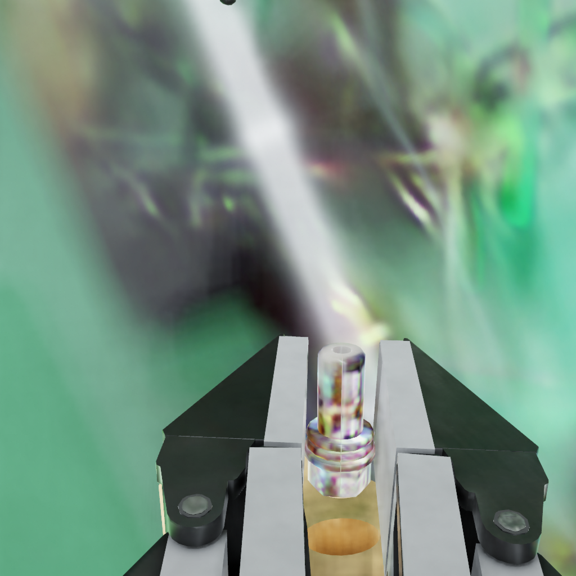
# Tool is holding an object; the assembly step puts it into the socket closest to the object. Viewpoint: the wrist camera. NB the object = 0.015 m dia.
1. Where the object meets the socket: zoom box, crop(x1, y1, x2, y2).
crop(160, 226, 510, 576)
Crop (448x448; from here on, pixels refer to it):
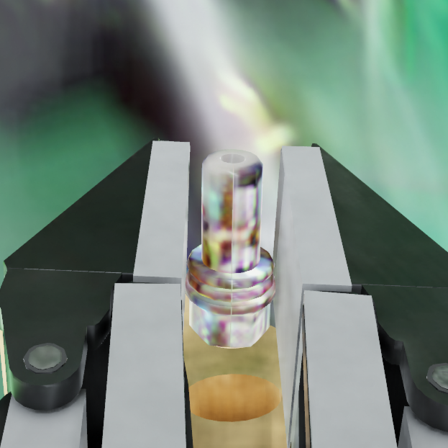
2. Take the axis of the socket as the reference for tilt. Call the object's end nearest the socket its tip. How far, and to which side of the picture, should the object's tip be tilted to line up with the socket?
4° to the right
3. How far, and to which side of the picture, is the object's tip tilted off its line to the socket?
4° to the left
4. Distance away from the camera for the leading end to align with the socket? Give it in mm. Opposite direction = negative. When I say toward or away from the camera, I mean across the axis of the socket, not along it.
-4.7
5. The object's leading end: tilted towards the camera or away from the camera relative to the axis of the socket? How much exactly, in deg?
10° away
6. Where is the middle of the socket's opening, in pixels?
(231, 396)
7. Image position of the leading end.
(229, 329)
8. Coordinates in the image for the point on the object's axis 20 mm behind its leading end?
(231, 221)
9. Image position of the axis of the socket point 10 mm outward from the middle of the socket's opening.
(228, 338)
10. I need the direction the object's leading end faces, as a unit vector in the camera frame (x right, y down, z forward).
[0.00, 0.96, 0.29]
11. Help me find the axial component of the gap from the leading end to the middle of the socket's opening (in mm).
9.5
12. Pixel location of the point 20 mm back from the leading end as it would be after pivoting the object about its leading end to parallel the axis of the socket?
(221, 214)
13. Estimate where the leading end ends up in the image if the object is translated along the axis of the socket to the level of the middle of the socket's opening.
(232, 383)
